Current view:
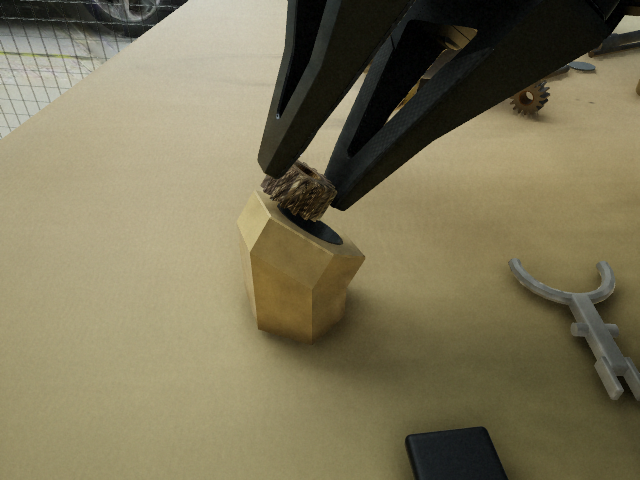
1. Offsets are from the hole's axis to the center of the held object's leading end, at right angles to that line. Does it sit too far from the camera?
No.
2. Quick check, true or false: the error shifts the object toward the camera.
True
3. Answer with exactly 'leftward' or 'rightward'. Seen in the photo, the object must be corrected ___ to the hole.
rightward
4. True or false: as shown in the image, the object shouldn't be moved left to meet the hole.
True
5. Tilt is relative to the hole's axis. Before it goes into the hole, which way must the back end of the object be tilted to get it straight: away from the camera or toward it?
The back end must be tilted 3.8° away from the camera.
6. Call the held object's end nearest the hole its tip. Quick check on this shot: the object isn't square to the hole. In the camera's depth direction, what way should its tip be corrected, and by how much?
Toward the camera, 3.8°
